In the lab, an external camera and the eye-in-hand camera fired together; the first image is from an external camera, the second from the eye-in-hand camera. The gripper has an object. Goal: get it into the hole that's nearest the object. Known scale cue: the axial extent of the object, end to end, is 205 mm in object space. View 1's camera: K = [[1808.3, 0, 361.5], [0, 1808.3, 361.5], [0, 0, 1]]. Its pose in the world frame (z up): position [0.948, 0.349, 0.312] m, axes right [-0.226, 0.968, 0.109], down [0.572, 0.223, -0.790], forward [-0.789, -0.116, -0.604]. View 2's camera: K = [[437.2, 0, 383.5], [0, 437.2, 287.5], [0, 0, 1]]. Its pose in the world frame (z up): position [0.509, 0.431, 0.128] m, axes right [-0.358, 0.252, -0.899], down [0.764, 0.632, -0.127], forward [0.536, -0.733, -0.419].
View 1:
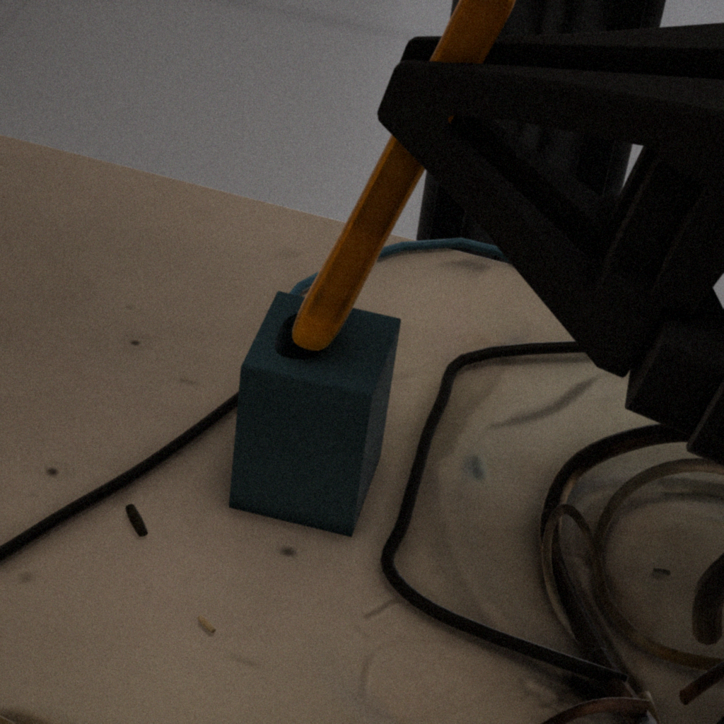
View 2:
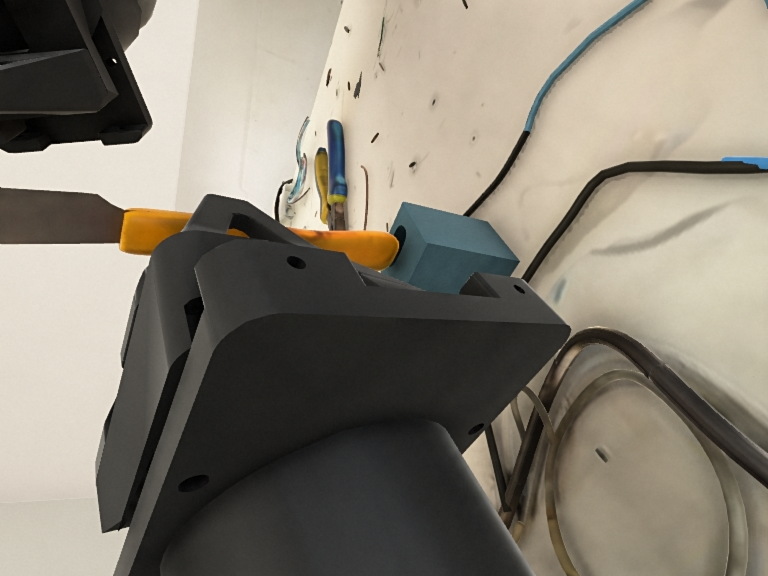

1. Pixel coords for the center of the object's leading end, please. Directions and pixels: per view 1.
[308, 339]
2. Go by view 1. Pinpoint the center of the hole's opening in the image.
[303, 335]
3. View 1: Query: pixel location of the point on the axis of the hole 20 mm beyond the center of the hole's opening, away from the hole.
[310, 269]
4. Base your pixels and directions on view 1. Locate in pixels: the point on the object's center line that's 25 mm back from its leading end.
[350, 260]
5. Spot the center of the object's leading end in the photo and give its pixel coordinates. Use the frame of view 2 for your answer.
[391, 253]
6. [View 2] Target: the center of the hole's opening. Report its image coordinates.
[395, 246]
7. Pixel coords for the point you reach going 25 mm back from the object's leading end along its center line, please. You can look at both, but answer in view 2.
[345, 249]
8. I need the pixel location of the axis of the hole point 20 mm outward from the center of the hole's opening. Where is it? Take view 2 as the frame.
[352, 238]
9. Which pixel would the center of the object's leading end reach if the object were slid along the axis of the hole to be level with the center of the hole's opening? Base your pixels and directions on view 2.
[394, 253]
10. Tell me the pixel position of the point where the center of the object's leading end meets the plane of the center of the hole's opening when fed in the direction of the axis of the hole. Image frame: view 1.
[307, 343]
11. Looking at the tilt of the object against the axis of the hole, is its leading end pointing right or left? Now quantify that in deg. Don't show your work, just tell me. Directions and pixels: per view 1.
18 degrees left
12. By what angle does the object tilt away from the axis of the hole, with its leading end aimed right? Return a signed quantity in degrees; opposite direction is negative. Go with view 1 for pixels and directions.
-18
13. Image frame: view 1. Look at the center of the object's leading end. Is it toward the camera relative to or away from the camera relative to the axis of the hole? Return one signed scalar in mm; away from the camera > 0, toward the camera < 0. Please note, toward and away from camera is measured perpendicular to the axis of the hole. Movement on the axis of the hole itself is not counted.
-2.9
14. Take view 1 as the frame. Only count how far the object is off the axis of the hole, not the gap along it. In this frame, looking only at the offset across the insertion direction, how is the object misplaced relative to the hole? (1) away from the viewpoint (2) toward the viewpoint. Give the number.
2
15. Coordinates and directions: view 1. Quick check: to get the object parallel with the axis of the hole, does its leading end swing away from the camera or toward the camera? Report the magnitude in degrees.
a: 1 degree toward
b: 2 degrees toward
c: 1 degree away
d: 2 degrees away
d
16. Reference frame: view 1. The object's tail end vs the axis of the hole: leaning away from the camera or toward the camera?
Away
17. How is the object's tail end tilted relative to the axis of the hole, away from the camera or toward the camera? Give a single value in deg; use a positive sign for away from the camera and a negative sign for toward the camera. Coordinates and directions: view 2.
-18
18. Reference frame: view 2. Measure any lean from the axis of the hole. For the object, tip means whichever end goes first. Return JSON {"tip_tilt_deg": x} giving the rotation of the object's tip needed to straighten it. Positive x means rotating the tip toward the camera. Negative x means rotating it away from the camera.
{"tip_tilt_deg": 18}
